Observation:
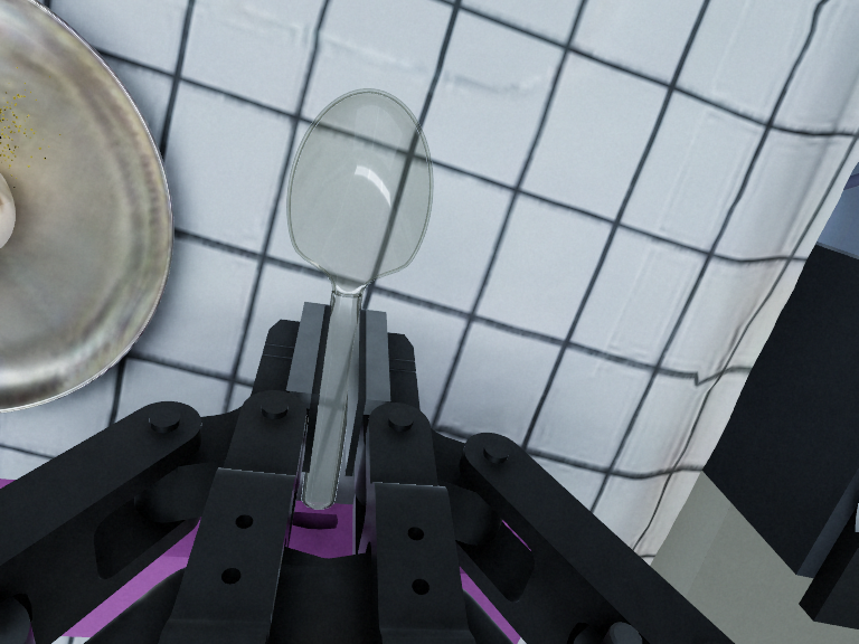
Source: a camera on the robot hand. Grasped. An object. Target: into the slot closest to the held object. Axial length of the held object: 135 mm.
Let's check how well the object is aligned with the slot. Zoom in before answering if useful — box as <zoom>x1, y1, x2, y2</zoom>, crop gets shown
<zoom>270, 420, 390, 540</zoom>
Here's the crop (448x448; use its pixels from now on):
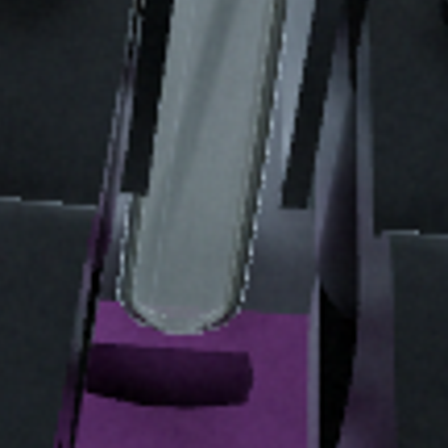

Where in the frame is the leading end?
(176, 331)

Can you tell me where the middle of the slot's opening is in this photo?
(166, 377)

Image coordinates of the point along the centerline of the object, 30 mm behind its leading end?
(207, 96)

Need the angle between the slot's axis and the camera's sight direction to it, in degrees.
36°

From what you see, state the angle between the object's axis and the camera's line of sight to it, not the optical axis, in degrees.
36°

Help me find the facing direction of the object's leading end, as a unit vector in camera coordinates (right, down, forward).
[-0.18, 0.78, 0.60]

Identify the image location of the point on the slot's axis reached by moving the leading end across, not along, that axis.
(169, 352)

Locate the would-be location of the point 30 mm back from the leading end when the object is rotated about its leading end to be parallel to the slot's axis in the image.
(209, 92)

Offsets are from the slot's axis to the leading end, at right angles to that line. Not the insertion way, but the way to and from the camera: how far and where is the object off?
2 mm too far from the camera

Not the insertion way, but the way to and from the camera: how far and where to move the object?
2 mm closer to the camera

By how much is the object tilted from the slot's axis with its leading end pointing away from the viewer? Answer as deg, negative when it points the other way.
1

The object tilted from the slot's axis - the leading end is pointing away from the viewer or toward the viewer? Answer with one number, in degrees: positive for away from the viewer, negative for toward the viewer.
1

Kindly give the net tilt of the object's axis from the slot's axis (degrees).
1°
